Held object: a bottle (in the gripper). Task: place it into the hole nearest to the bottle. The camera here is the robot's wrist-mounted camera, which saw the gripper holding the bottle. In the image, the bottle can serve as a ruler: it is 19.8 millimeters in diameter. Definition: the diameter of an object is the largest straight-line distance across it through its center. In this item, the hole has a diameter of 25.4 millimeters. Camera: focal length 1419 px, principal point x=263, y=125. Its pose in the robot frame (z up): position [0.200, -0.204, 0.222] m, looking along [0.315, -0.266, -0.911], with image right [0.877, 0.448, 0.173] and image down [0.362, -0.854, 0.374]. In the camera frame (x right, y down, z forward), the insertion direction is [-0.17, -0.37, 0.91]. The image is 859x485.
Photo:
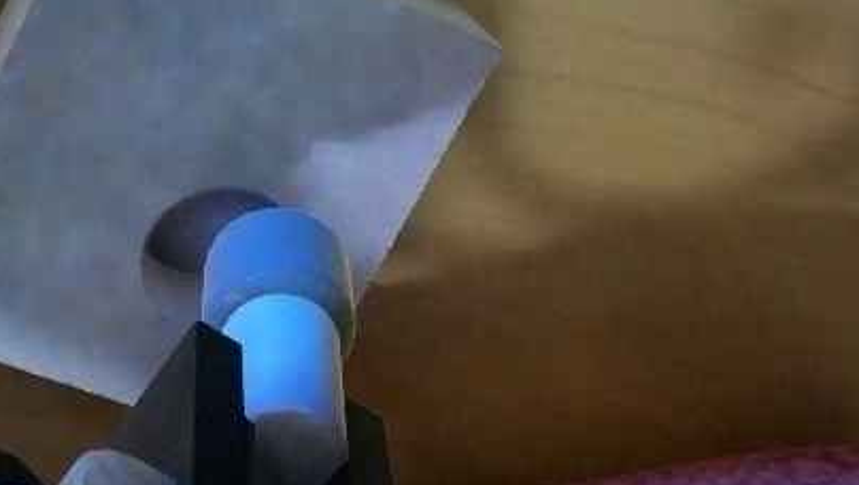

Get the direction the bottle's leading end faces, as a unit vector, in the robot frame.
[0.12, 0.11, -0.99]

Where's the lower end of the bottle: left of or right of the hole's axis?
Right

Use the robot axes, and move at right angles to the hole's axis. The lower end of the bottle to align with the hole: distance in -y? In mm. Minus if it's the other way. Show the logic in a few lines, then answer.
Move right ≈ -7.3 mm, along [0.72, 0.69, 0.00]
Move away from the camera ≈ 9.3 mm, along [0.69, -0.72, 0.00]
y: -7.3 × 0.69 + 9.3 × -0.72 = -11.7 mm
Answer: 11.7

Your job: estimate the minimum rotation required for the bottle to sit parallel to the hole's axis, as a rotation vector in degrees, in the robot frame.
[-7, 7, 0]

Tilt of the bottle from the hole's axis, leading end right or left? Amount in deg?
Right, 10 deg

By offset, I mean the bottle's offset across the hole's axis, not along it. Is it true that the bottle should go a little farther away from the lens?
Yes

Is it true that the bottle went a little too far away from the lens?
No
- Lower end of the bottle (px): x=276, y=267
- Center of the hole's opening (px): x=221, y=261
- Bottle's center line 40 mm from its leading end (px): x=283, y=448
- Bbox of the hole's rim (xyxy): [140, 186, 301, 332]
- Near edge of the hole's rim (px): x=196, y=191
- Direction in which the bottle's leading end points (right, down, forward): [-0.01, -0.42, 0.91]
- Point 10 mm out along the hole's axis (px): x=231, y=291
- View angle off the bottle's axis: 31 deg
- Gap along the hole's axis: 23.9 mm
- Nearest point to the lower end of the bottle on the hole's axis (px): x=246, y=339
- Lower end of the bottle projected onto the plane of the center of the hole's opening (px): x=248, y=195
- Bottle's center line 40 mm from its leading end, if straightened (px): x=340, y=432
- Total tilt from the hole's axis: 10 deg
